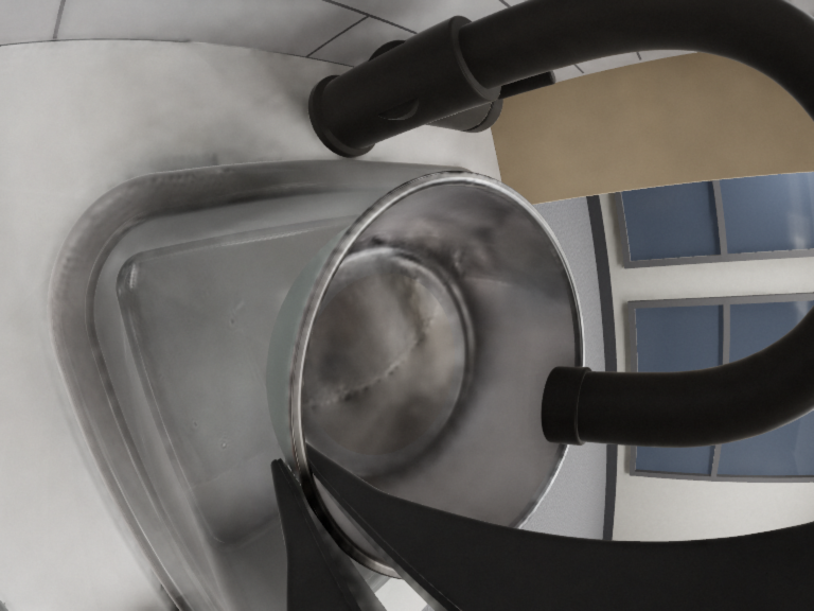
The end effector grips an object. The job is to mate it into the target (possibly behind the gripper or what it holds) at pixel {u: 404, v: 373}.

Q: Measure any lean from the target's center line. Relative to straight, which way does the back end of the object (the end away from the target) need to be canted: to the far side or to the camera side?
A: Far side

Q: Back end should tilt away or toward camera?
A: away

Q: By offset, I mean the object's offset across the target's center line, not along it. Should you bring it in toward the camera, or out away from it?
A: Out away from it

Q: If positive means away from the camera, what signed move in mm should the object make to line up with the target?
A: +24.1 mm

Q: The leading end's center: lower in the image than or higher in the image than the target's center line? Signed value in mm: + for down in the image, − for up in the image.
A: -2.7

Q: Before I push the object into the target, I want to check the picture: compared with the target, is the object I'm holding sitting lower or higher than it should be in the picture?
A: higher

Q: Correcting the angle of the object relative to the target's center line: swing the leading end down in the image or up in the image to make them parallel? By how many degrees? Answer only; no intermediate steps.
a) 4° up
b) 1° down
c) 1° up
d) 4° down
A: d

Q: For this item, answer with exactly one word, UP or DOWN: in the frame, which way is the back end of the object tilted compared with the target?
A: DOWN

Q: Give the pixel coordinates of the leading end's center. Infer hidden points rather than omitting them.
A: (388,365)

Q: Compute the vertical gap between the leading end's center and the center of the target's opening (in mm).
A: 12.2 mm

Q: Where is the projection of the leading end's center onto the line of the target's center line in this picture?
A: (427,375)

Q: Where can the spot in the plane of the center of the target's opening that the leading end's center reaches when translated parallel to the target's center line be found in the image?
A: (365,363)

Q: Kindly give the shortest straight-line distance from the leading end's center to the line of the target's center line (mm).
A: 24.2 mm

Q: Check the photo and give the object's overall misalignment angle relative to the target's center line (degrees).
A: 11°
